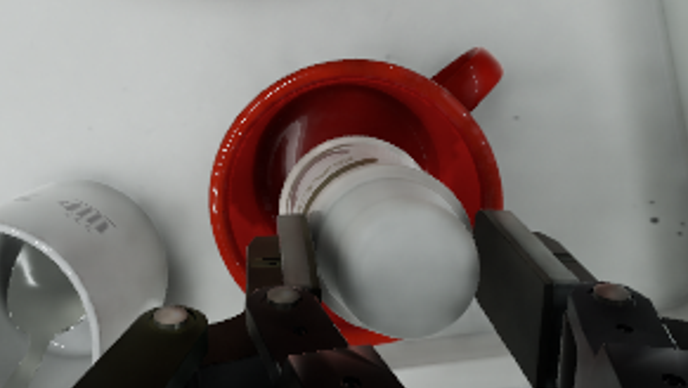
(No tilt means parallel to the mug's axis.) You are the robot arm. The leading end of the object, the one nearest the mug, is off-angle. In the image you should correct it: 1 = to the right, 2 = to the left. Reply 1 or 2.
1

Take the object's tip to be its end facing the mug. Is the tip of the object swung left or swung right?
It's swung left.
